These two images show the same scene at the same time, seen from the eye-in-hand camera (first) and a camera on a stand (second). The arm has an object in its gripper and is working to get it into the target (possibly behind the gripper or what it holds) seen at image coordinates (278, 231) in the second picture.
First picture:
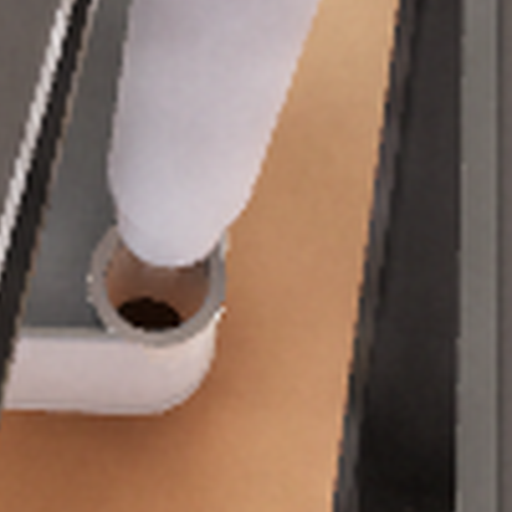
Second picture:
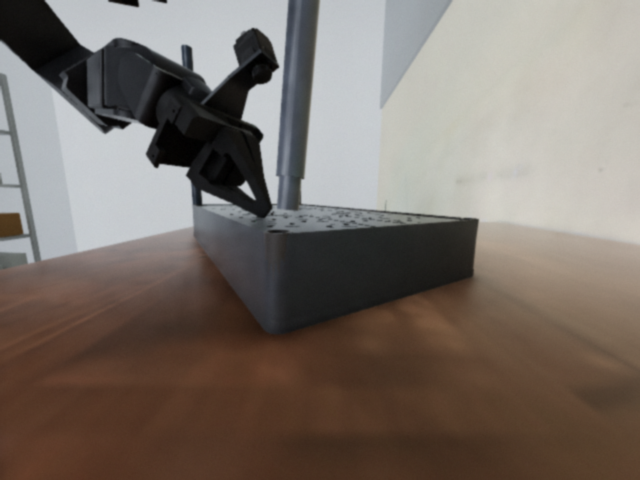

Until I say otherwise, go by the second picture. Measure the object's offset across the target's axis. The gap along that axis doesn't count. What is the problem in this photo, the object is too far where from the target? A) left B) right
B

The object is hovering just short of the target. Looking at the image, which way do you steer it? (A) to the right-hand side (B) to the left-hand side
B

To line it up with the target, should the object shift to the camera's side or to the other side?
the camera's side

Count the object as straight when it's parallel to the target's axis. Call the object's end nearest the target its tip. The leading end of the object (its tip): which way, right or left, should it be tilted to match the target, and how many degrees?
Right, 5°

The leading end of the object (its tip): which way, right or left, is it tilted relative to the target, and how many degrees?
Left, 5°

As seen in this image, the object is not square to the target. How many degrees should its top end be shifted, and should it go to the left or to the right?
5 degrees, to the left
